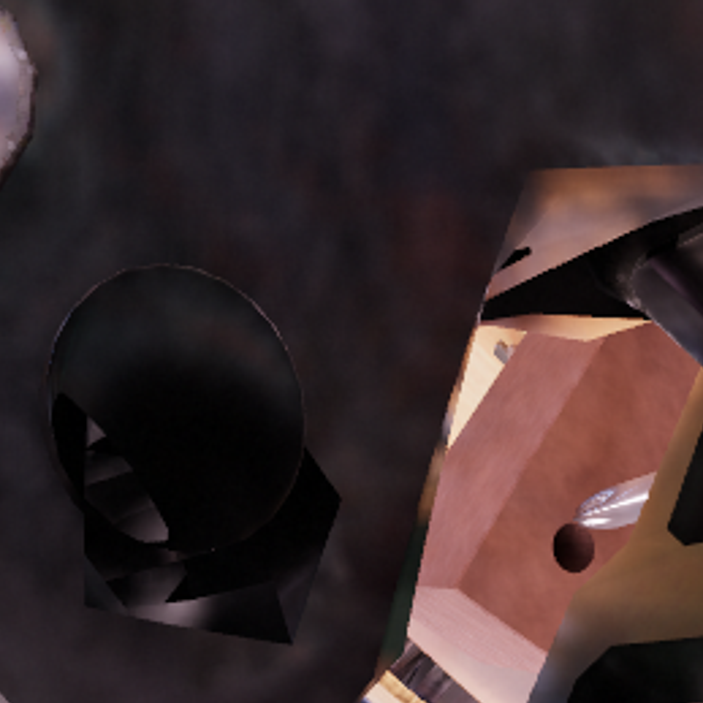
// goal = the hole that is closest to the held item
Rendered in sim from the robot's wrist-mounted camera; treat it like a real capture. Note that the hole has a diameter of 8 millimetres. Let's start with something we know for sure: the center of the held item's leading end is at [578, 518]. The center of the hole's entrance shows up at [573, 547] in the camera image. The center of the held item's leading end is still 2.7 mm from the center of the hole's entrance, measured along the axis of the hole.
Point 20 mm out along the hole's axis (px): [652, 544]
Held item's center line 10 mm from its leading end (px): [626, 503]
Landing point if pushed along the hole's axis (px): [569, 518]
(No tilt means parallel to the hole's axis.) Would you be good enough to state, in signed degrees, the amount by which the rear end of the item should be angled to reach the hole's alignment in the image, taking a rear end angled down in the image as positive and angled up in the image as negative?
+9°
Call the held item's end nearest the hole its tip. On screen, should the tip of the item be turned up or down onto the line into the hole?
up
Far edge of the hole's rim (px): [594, 546]
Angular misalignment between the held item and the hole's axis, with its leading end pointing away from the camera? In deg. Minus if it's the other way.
-13
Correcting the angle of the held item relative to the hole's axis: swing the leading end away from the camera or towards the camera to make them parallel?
Away
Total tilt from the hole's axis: 16°
